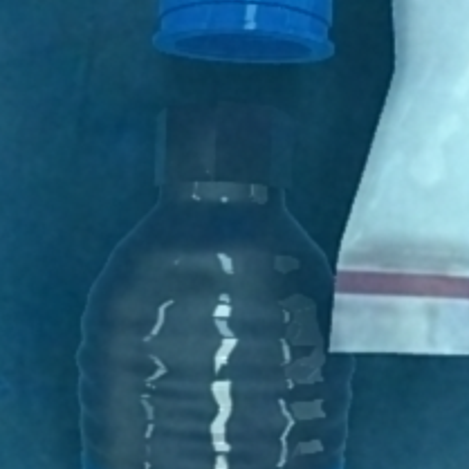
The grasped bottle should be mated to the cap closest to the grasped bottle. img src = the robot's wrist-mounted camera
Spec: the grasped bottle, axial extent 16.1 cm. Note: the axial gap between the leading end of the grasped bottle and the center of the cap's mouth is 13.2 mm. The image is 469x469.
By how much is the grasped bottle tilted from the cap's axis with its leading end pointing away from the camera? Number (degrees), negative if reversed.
6.8
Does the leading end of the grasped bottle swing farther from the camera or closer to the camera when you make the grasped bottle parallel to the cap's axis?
Closer
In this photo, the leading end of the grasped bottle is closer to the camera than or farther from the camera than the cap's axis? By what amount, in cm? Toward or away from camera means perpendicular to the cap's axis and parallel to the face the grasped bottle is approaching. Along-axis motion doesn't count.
Hard to tell from this view: somewhere between 0.1 cm closer and 0.9 cm farther. A closer look or another angle would help.
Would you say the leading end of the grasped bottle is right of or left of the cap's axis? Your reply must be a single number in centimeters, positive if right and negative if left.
-0.3
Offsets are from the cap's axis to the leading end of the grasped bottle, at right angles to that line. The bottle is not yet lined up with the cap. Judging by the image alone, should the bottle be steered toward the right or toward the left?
Toward the right
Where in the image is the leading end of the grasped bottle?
(225, 115)
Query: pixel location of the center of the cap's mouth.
(243, 47)
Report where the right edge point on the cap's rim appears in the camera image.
(312, 53)
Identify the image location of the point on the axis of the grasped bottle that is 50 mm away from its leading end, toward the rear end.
(215, 362)
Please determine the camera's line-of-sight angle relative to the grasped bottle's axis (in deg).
78.2°
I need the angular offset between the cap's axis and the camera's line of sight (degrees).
78.4°
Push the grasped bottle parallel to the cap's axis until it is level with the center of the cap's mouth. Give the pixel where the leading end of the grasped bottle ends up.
(228, 51)
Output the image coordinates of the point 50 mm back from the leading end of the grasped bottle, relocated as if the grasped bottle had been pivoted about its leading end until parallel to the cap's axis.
(213, 354)
